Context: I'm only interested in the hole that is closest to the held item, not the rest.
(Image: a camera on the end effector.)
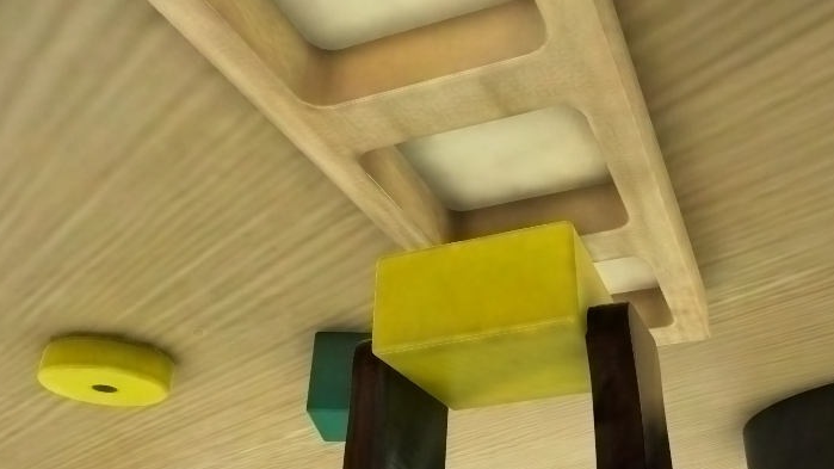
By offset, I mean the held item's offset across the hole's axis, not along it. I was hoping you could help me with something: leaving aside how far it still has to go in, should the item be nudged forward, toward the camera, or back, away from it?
back

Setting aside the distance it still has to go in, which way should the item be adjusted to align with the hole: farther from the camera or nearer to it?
Farther

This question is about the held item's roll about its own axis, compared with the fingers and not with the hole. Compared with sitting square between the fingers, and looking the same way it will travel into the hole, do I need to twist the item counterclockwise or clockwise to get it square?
counterclockwise

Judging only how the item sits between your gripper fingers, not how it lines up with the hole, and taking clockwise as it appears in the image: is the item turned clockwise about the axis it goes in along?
Yes

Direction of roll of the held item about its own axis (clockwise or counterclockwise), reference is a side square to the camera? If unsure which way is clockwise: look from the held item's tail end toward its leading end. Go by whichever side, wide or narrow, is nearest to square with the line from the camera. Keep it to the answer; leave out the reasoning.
Counterclockwise

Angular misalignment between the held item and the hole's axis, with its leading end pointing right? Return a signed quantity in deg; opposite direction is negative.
-1

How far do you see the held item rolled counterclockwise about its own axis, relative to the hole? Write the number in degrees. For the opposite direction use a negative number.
-1

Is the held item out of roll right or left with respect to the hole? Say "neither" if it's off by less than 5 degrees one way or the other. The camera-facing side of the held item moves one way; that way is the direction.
neither
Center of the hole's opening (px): (503, 194)
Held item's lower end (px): (503, 280)
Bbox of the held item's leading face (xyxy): [374, 216, 615, 328]
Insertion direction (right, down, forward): [-0.01, -0.89, 0.45]
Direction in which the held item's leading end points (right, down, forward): [-0.03, -0.89, 0.45]
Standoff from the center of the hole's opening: 1.83 cm
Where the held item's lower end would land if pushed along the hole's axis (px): (503, 189)
